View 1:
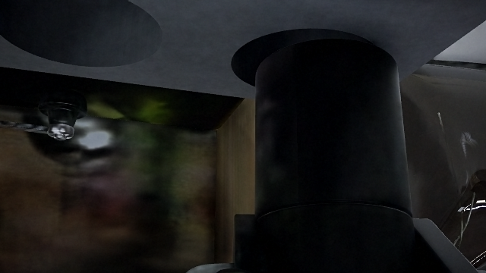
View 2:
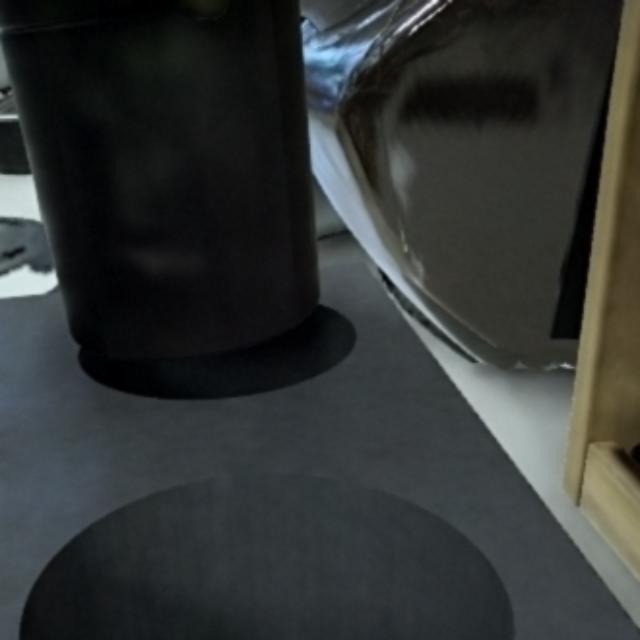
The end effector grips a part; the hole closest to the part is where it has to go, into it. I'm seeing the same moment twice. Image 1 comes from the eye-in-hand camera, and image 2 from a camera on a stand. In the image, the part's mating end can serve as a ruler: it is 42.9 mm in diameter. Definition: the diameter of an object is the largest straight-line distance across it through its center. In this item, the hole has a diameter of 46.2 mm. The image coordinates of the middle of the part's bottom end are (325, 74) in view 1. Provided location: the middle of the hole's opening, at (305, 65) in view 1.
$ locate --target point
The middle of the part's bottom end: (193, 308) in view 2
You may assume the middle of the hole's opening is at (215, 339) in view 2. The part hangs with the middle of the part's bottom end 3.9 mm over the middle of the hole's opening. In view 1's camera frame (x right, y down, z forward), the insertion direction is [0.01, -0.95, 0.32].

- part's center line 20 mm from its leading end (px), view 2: (175, 189)
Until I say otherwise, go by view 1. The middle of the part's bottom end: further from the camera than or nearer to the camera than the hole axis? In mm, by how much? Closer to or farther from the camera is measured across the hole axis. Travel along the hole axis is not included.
0.6 mm nearer
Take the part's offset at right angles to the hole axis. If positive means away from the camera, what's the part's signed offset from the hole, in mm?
-0.6 mm
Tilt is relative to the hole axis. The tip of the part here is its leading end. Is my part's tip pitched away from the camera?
Yes.
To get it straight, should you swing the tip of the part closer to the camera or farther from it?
closer
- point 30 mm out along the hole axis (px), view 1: (307, 157)
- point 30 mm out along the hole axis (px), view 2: (201, 151)
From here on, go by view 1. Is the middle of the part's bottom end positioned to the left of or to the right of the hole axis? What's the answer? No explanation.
right
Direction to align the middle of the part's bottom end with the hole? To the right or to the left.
left
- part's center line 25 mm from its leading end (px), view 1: (329, 150)
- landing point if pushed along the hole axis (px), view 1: (325, 63)
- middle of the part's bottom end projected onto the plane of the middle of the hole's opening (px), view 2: (195, 330)
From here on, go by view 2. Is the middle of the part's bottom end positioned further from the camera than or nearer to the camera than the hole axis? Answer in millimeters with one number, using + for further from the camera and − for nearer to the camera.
5.2
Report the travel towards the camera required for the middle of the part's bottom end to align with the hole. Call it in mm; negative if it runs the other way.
5.2
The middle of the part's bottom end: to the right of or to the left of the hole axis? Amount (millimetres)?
3.2 mm left
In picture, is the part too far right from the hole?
No
